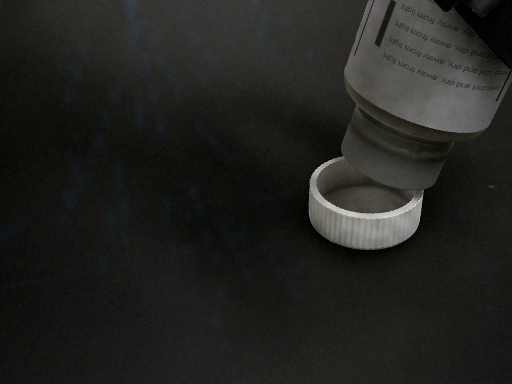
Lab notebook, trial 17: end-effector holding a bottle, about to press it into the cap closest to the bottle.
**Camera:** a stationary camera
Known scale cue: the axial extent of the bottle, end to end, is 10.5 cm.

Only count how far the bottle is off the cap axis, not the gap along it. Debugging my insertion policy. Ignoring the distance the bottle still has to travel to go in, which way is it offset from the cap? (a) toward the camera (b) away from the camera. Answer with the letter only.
b
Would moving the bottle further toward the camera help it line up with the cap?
Yes
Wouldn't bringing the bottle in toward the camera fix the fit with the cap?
Yes
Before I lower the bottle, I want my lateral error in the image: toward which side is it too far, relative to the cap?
The right.
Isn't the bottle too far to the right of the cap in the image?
Yes
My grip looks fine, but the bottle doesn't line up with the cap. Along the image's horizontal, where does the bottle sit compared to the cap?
To the right of it.
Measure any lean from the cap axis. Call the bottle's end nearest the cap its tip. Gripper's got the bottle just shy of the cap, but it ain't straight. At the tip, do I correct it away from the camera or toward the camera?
Away
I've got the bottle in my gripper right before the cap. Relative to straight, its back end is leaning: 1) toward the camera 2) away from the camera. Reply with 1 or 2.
2
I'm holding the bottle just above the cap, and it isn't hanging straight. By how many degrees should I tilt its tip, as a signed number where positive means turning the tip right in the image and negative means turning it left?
15°
